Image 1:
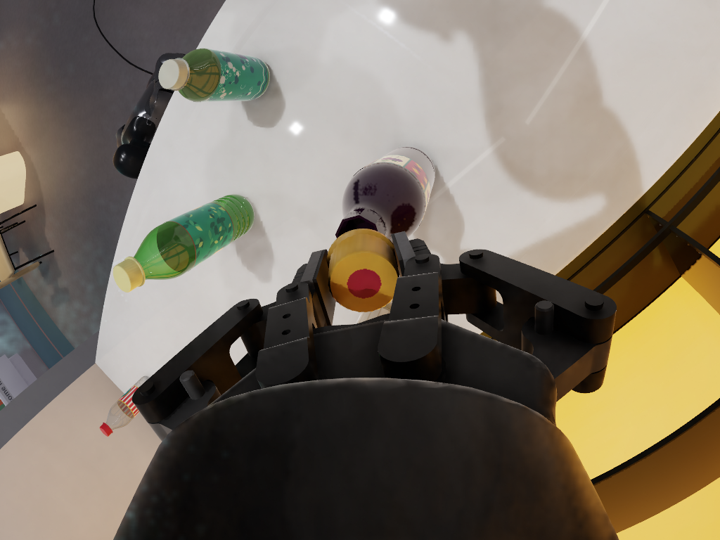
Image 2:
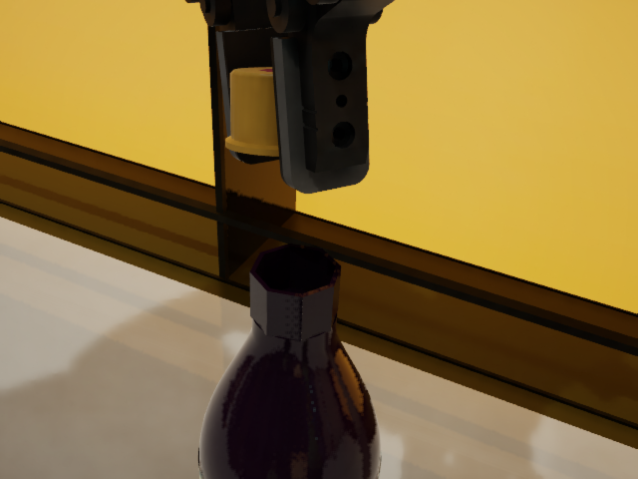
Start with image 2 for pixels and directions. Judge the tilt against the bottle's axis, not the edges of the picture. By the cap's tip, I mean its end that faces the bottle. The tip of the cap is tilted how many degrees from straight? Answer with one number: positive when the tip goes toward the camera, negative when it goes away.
+17°

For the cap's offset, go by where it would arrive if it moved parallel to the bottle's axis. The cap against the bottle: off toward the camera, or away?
away

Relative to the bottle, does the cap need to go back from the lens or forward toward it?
Forward toward the lens, 11.0 mm.

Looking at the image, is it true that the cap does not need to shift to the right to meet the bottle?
No

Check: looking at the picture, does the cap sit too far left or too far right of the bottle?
Too far left

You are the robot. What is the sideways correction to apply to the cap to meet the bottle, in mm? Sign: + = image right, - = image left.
+3.4 mm
